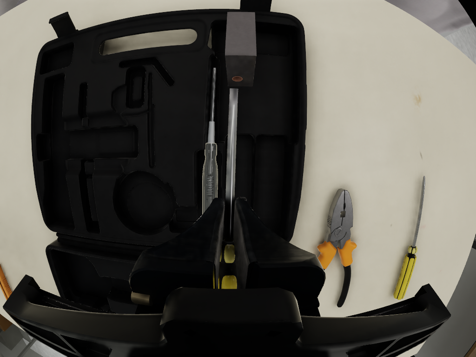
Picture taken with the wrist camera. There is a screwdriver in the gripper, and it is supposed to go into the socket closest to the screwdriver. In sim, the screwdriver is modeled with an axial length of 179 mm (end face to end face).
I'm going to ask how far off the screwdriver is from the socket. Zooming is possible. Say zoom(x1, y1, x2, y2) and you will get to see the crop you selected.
zoom(180, 60, 280, 160)
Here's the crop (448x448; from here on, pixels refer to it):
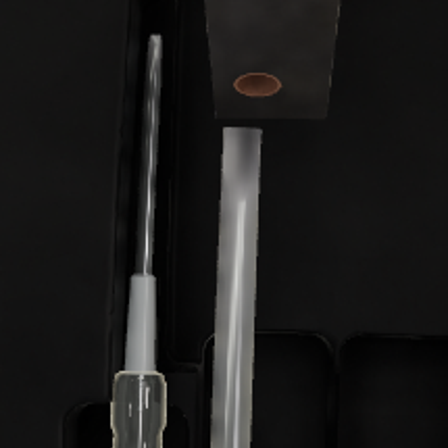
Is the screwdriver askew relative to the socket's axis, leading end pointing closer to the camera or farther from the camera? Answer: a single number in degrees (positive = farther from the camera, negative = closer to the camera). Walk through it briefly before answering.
Leading end at (242, 129)
30 mm back along its center line: (234, 341)
If it were straight, that would be at (238, 338)
The difference has a component of 3.6 px farther from the camera
At about 2.2 px/mm, that's 3.6 / 2.2 = 1.6 mm
Its back end leans asin(1.6 / 30) = 3° that way, so its leading end points closer to the camera
Answer: -3
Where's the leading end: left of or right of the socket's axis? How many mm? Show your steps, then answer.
Leading end at (242, 129), socket at (257, 85)
Gap along the axis ≈ 7.2 mm
Pushed straight in, it lands at (243, 85)
Its miss has a component of 14.0 px left
Scale that way ≈ 7.26 px/mm
Offset = 14.0 / 7.26 = 1.9 mm
Answer: Left, 1.9 mm
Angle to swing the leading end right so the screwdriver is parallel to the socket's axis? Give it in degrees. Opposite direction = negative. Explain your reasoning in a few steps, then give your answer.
Leading end at (242, 129)
30 mm back along its center line: (234, 341)
If it were straight, that would be at (238, 338)
The difference has a component of 3.9 px left
At about 7.87 px/mm, that's 3.9 / 7.87 = 0.5 mm
Its back end leans asin(0.5 / 30) = 1° that way, so its leading end points right
Answer: -1
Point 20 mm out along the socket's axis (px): (255, 213)
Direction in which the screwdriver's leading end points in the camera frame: [0.03, -1.00, 0.04]
